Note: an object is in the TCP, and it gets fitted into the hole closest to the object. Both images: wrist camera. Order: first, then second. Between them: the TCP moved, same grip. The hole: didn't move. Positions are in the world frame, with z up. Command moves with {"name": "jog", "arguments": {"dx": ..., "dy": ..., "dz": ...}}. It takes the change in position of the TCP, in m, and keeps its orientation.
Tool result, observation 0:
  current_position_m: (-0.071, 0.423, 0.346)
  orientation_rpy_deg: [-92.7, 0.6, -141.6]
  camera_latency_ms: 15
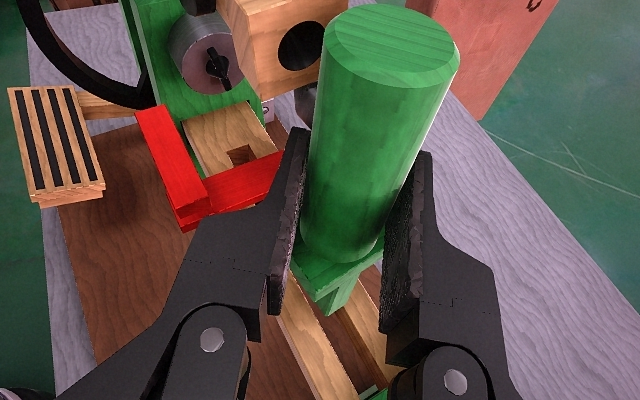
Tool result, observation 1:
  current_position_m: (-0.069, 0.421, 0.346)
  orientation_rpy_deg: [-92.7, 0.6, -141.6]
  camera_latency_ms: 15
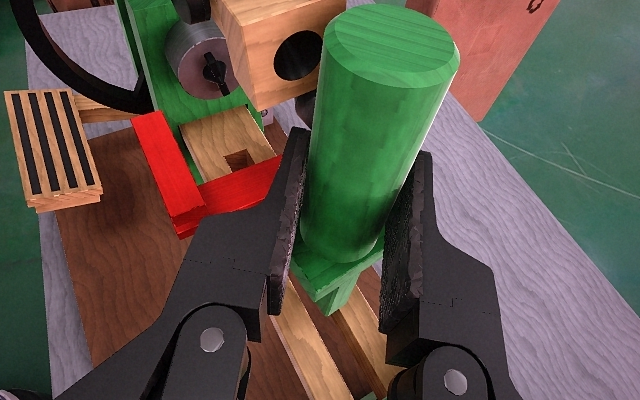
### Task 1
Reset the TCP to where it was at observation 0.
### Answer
{"name": "jog", "arguments": {"dx": -0.002, "dy": 0.002, "dz": 0.000}}
